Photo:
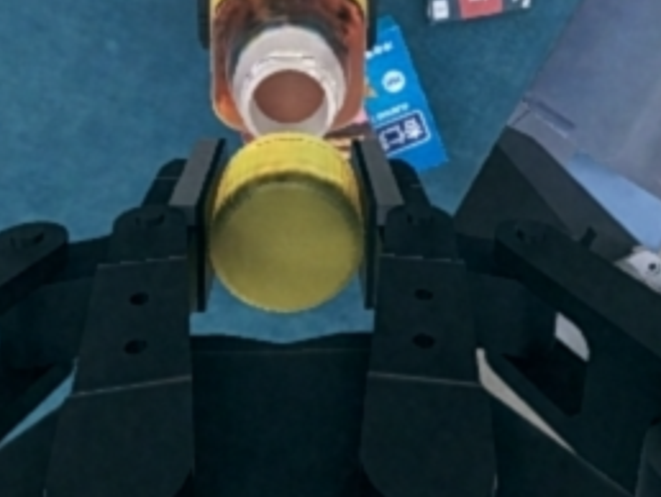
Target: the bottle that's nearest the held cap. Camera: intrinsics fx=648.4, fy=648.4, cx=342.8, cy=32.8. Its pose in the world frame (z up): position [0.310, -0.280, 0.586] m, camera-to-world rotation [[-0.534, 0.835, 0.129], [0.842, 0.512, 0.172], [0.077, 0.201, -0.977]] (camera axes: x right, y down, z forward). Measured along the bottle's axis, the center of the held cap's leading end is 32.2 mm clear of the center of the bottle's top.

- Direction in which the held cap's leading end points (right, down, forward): [-0.07, -0.28, 0.96]
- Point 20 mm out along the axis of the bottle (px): (288, 134)
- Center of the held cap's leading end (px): (288, 193)
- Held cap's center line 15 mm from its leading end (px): (287, 231)
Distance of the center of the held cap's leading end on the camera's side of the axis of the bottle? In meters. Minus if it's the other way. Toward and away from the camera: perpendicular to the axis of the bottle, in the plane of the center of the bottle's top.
-0.0095
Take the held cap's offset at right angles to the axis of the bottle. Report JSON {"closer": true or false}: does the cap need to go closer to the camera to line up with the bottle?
{"closer": true}
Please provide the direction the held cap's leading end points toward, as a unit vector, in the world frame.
[-0.07, -0.03, -1.00]
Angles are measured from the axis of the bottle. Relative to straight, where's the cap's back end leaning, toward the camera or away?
It's leaning away from the camera.
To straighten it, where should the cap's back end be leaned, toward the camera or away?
It should be leaned toward the camera.
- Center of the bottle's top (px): (289, 108)
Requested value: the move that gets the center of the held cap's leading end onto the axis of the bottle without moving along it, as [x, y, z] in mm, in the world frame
[-8.1, -5.0, 0.0]
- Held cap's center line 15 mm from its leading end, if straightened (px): (288, 226)
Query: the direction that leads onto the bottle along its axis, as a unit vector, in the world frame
[0.00, 0.00, -1.00]
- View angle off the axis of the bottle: 18°
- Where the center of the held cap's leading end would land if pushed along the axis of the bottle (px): (289, 141)
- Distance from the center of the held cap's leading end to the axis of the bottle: 0.0095 m
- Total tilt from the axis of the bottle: 4°
